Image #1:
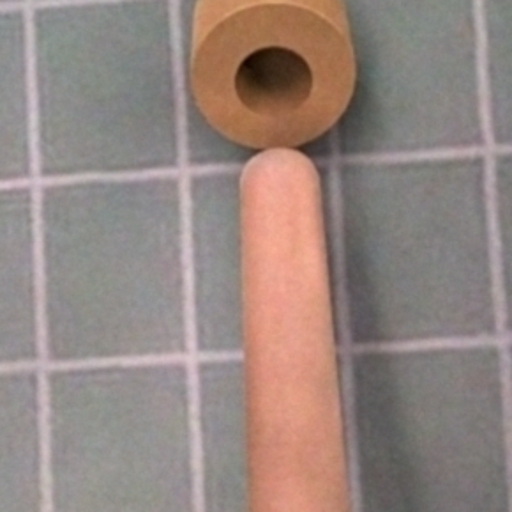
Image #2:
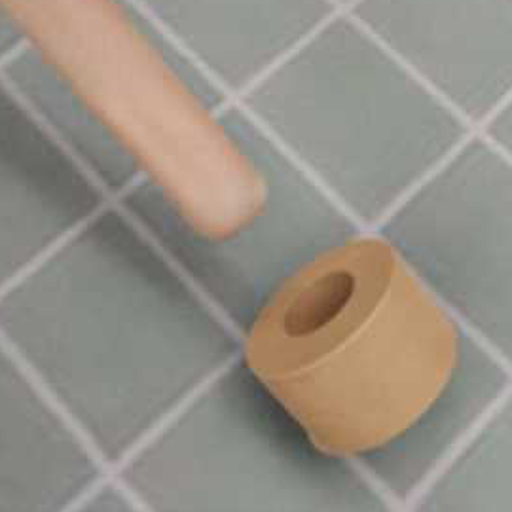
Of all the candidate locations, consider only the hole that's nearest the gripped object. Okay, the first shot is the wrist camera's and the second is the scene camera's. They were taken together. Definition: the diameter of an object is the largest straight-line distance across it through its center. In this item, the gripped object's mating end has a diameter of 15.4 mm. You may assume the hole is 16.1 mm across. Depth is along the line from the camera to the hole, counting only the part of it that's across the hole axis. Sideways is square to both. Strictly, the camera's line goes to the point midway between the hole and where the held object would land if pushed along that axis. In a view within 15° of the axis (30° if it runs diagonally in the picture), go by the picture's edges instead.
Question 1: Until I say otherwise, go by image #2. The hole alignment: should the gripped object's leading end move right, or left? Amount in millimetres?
right, 1 mm
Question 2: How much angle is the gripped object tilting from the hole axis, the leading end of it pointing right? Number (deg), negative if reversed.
1
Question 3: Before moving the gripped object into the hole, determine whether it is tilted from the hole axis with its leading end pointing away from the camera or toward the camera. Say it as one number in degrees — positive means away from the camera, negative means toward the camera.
-6
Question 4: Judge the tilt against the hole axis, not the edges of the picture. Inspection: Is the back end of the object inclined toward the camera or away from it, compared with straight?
The back end is inclined 6° away from the camera.
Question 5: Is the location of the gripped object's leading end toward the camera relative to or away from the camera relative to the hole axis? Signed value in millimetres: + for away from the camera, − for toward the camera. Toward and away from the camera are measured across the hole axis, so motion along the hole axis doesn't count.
6
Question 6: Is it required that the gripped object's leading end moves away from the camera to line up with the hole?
no
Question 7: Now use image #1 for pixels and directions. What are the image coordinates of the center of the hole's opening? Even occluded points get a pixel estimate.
(273, 82)
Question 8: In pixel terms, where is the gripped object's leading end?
(278, 167)
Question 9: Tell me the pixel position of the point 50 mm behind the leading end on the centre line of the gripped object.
(292, 395)
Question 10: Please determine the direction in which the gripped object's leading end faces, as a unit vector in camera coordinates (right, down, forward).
[-0.04, -0.86, 0.50]
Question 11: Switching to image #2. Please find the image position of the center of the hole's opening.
(318, 303)
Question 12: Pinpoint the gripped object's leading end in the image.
(243, 220)
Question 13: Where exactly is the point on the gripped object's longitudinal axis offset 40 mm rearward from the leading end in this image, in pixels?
(95, 50)
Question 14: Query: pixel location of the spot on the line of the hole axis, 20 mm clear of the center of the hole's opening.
(252, 225)
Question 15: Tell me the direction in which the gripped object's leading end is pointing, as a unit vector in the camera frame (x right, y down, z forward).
[0.62, 0.75, 0.22]
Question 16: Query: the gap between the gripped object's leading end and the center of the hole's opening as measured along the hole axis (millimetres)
20 mm
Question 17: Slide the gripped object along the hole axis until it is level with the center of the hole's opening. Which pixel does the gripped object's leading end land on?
(306, 295)
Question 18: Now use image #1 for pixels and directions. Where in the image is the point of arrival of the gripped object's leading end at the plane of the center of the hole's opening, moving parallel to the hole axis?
(274, 107)
